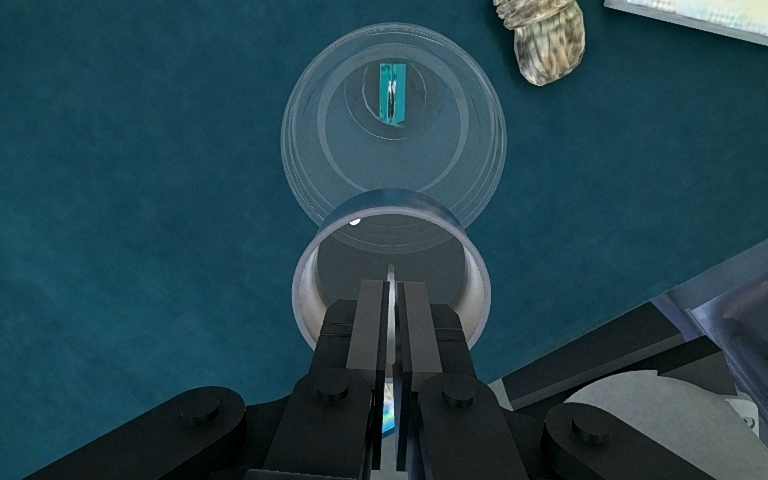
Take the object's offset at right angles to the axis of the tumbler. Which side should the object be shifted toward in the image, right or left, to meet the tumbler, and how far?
Right, 0.8 mm
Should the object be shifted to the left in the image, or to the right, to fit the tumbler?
It should be shifted to the right.
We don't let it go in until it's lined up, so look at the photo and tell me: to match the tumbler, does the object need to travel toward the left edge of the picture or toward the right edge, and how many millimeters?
Toward the right edge, 0.8 mm
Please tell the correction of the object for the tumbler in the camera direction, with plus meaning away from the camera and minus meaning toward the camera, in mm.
-33.5 mm
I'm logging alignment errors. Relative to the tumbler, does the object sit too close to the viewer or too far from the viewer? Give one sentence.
It sits too far from the viewer.
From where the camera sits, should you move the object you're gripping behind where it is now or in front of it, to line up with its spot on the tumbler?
In front
